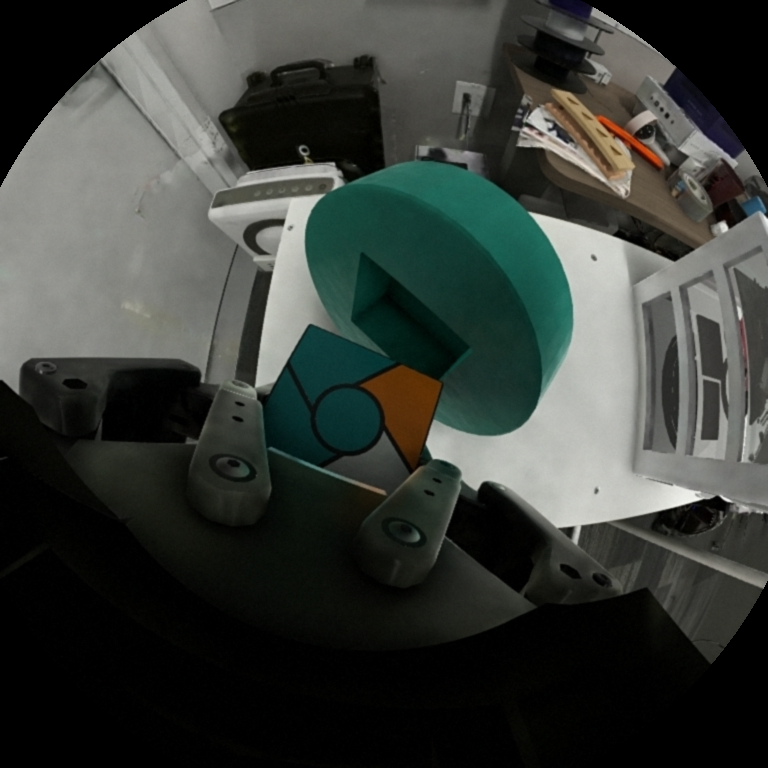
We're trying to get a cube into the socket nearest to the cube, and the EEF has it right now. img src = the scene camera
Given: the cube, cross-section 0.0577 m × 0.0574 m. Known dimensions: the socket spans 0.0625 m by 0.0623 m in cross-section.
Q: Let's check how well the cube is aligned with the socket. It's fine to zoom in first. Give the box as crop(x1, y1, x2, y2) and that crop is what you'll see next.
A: crop(180, 200, 570, 590)
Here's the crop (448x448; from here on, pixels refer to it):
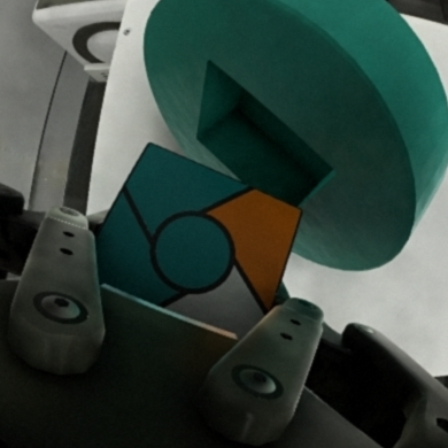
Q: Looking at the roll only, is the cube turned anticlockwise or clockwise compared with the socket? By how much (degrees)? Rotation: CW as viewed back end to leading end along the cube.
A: 1° clockwise
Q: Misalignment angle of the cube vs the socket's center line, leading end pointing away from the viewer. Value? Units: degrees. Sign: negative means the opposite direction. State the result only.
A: 9
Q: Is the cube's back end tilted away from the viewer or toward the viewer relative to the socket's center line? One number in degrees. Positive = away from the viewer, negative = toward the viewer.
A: -9
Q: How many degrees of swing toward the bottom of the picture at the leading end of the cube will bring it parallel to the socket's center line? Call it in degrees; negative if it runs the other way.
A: 21
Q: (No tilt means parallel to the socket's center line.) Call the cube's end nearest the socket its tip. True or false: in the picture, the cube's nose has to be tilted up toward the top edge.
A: False
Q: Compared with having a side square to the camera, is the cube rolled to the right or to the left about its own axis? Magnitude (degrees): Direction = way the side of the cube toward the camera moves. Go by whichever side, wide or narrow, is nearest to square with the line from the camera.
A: 0°
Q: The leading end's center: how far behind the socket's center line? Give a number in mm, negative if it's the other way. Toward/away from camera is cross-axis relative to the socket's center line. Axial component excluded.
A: 3.2
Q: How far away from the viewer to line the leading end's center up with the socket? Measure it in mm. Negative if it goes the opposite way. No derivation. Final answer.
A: -3.2
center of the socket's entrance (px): (251, 151)
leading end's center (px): (212, 205)
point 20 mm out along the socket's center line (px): (218, 180)
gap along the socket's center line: 28.2 mm
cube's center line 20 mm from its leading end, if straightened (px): (176, 239)
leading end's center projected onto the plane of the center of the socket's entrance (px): (258, 163)
